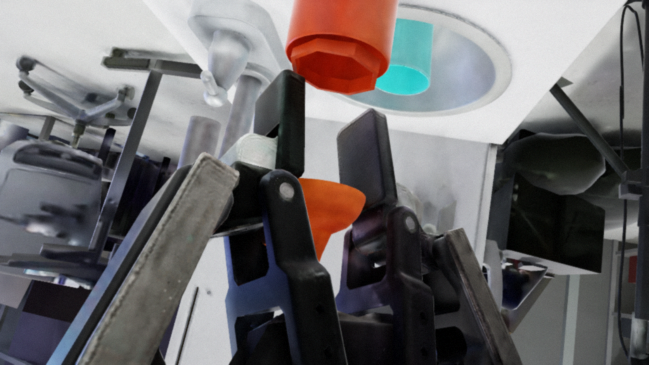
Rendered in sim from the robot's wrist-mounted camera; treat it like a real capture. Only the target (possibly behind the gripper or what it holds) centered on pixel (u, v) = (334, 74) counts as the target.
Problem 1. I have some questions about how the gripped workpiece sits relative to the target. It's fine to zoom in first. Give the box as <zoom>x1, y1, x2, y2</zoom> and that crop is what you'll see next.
<zoom>160, 30, 470, 340</zoom>
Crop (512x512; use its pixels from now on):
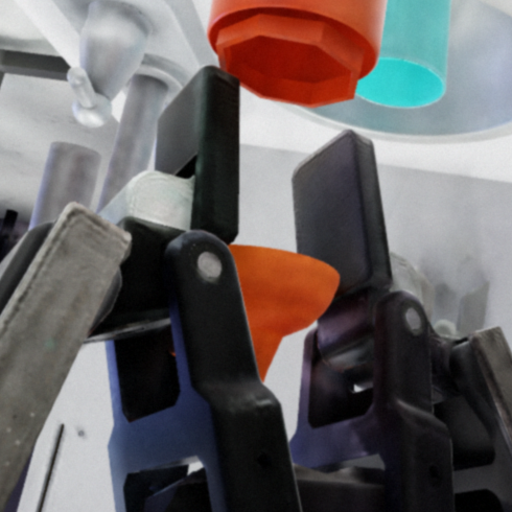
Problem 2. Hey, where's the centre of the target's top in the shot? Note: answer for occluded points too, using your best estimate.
(287, 73)
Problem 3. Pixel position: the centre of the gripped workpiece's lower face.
(253, 269)
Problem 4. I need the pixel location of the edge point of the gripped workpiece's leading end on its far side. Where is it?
(248, 290)
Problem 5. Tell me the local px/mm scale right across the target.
5.1
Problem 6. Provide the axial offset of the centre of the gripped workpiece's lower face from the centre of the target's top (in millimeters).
37.3
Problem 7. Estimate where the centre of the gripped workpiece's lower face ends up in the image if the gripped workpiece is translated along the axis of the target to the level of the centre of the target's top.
(289, 101)
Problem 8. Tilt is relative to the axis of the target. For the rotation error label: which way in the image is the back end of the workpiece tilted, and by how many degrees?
Right, 5.2°
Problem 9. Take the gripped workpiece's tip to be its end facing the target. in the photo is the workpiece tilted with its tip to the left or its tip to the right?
left
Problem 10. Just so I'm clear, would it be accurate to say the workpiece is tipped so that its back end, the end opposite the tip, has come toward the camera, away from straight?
Yes
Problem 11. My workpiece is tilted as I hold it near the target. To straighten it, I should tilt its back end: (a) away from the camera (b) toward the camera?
a
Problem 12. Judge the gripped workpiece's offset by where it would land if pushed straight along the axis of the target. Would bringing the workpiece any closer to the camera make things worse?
No
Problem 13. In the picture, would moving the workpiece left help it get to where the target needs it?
Yes
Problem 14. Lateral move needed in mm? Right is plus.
-1.7 mm
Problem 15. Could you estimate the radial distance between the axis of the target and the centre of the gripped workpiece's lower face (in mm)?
12.7
